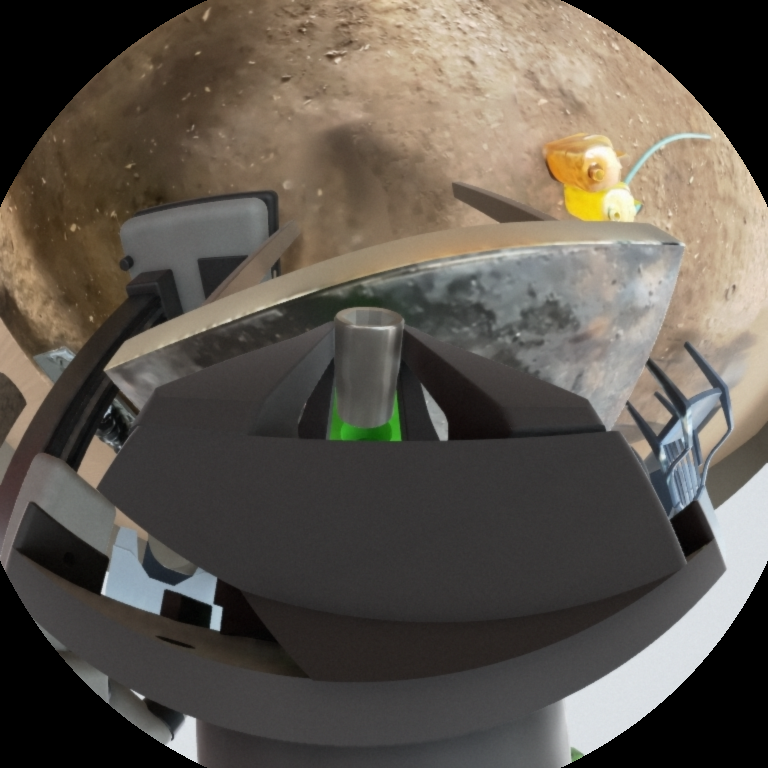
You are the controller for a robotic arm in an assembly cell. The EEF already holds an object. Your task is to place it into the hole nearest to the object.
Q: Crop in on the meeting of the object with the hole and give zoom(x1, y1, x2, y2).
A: zoom(250, 210, 560, 520)
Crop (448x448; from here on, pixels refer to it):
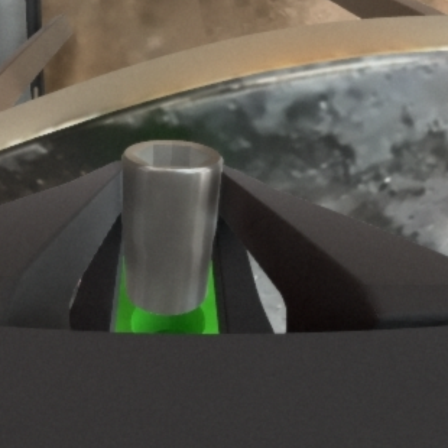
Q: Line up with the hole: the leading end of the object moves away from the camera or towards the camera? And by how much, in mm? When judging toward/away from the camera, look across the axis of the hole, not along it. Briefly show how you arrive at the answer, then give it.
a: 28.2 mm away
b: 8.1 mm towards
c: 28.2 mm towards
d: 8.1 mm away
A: Leading end at [166, 291], hole at [168, 320]
Gap along the axis ≈ 25.3 mm
Pushed straight in, it lands at [168, 341]
Its miss has a component of 20.9 px towards the camera
Scale that way ≈ 2.59 px/mm
Offset = 20.9 / 2.59 = 8.1 mm
Final answer: d
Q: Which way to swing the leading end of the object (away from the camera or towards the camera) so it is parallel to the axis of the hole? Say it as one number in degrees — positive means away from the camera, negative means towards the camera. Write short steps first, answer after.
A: If it were straight, the object would be seen about 39° from end-on
It's seen about 54° from end-on
Its back end leans 54 - 39 = 15° away from the camera, so its leading end points towards the camera
Final answer: +15
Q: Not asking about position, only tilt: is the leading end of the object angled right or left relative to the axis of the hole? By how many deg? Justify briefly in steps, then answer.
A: Leading end at [166, 291]
30 mm back along its center line: [171, 185]
If it were straight, that would be at [164, 203]
The difference has a component of 7.6 px right
At about 4.47 px/mm, that's 7.6 / 4.47 = 1.7 mm
Its back end leans asin(1.7 / 30) = 3° that way, so its leading end points left
Final answer: left, 3°
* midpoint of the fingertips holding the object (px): [169, 185]
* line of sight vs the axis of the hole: 35°
